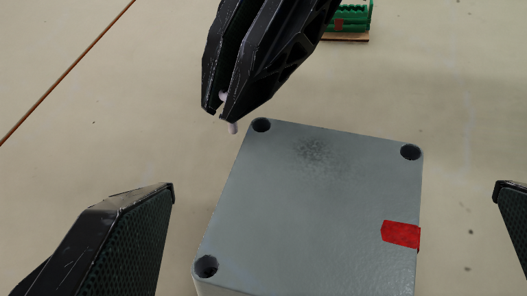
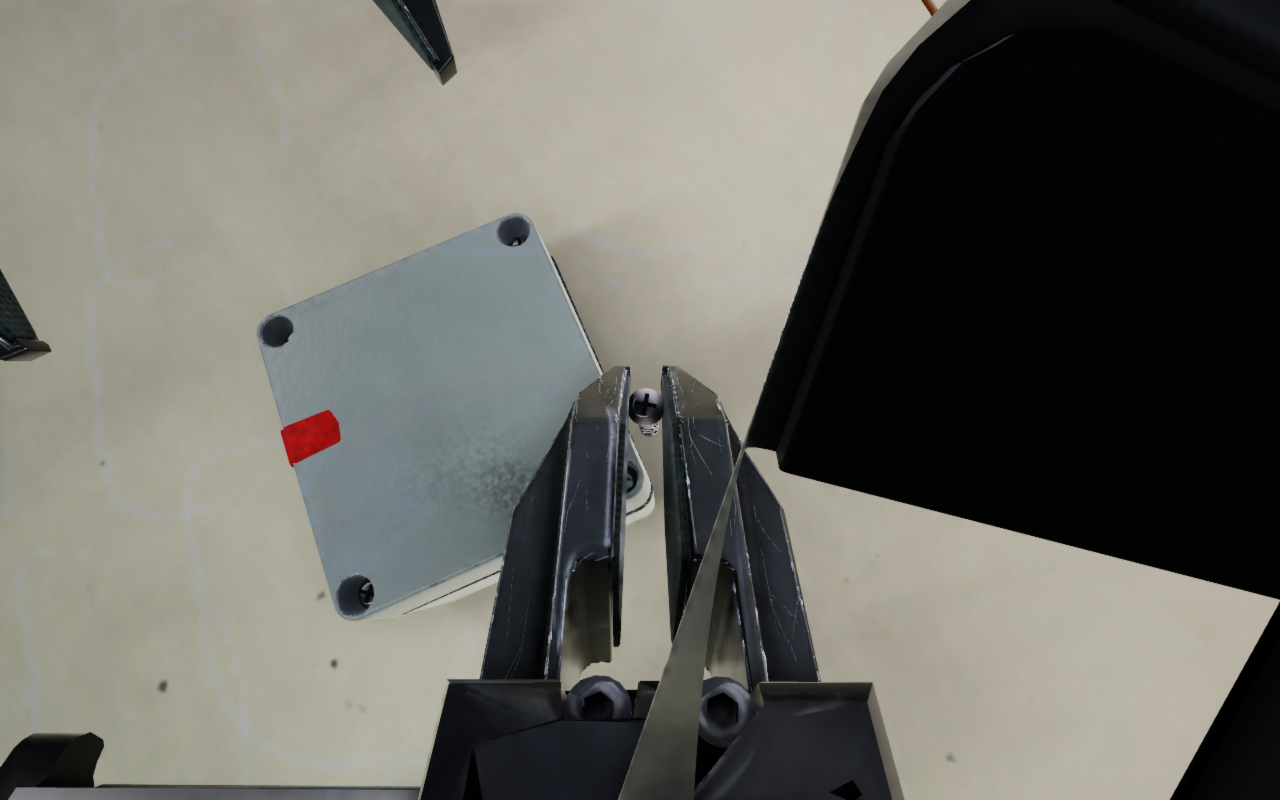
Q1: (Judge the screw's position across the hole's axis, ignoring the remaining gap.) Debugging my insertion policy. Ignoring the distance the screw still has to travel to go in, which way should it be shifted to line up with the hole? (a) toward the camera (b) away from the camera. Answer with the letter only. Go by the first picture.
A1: b

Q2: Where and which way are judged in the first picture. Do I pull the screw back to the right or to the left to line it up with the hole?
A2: right
